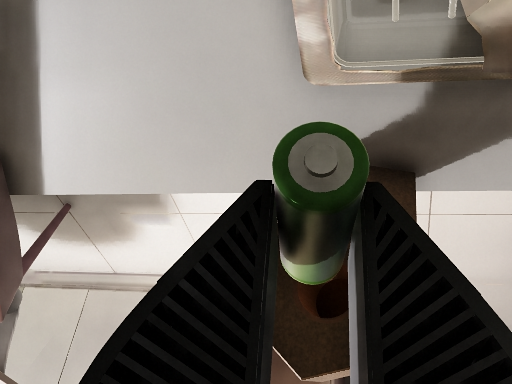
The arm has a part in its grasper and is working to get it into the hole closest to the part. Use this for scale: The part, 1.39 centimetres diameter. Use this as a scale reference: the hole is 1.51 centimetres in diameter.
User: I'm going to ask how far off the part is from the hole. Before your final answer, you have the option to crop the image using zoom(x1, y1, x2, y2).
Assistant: zoom(170, 150, 370, 350)
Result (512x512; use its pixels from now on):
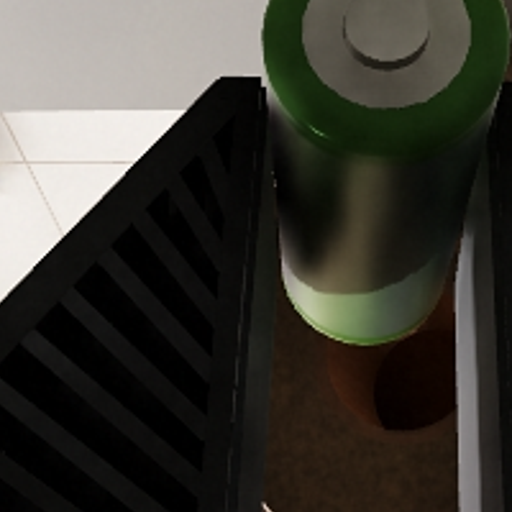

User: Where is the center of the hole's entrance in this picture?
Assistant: (401, 353)

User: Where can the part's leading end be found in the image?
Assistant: (363, 266)

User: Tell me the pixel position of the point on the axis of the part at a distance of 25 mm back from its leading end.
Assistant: (372, 171)

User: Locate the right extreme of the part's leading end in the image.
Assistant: (445, 266)

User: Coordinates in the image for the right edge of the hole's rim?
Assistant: (478, 350)

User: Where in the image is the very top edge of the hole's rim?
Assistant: (398, 278)

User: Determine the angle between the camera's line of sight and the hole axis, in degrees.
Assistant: 12.0 degrees

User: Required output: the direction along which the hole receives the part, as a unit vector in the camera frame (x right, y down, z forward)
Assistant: [0.25, 0.30, 0.92]

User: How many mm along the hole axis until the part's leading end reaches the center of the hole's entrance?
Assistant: Can't tell exactly when looking along the axis: probably 17 to 33 mm. A side view would settle it.

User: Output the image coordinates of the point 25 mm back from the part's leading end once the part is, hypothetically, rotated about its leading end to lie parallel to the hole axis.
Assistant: (304, 193)

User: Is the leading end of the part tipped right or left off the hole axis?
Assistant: left

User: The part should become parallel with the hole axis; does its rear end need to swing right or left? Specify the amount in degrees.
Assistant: left, 11.1 degrees

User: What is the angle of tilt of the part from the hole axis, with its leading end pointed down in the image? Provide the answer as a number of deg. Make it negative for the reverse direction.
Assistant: 3.3

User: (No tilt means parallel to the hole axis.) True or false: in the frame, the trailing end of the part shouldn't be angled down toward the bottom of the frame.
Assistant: False

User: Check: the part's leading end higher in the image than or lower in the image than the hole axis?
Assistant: higher

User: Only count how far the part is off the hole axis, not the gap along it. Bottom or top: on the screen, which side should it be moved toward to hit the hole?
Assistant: bottom
